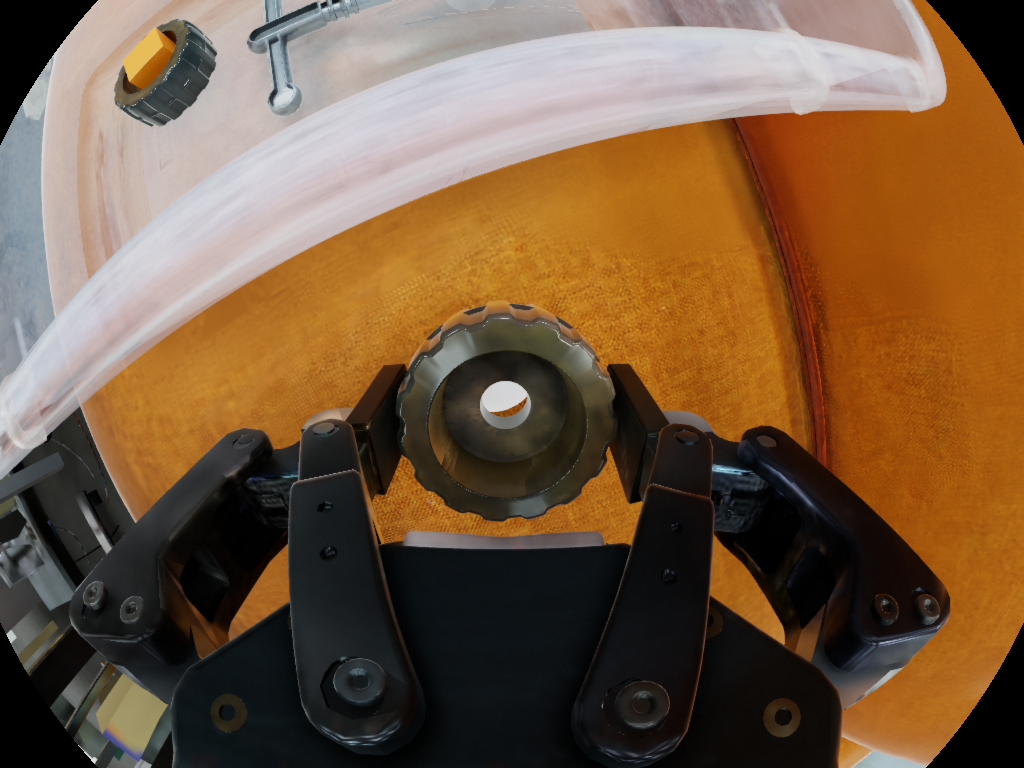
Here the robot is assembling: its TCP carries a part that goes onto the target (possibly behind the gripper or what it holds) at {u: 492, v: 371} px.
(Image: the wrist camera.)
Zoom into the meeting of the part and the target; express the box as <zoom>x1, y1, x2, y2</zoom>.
<zoom>310, 200, 630, 520</zoom>
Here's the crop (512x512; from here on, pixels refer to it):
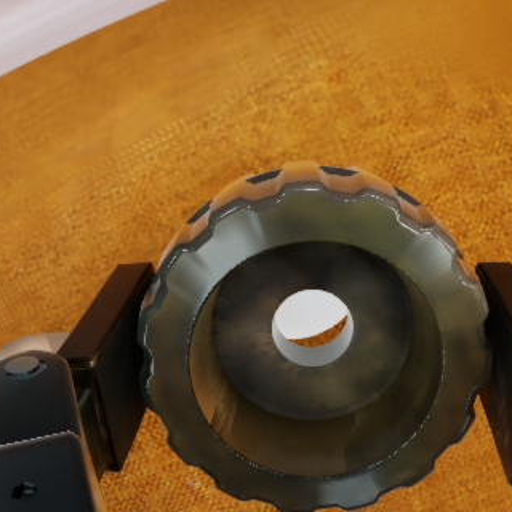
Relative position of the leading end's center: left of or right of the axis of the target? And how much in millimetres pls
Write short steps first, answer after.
Leading end at x=310, y=310, target at x=291, y=274
Gap along the axis ≈ 2.6 mm
Pushed straight on, it lands at x=310, y=307
Its miss has a component of 18.1 px right
Scale that way ≈ 4.81 px/mm
Offset = 18.1 / 4.81 = 3.8 mm
Final answer: right, 3.8 mm
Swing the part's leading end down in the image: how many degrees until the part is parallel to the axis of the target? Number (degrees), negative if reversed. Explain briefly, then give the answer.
Leading end at x=310, y=310
30 mm back along its center line: x=316, y=364
If it were straight, that would be at x=320, y=354
The difference has a component of 9.9 px down in the image
At about 5.98 px/mm, that's 9.9 / 5.98 = 1.7 mm
Its back end leans asin(1.7 / 30) = 3° that way, so its leading end points up in the image
Final answer: +3
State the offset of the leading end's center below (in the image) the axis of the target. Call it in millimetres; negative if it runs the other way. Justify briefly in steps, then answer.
Leading end at x=310, y=310, target at x=291, y=274
Gap along the axis ≈ 2.6 mm
Pushed straight on, it lands at x=310, y=307
Its miss has a component of 33.3 px down in the image
Scale that way ≈ 4.72 px/mm
Offset = 33.3 / 4.72 = 7.1 mm
Final answer: +7.1
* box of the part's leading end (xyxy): [164, 160, 456, 441]
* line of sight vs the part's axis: 17°
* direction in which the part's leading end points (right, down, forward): [-0.05, -0.26, 0.96]
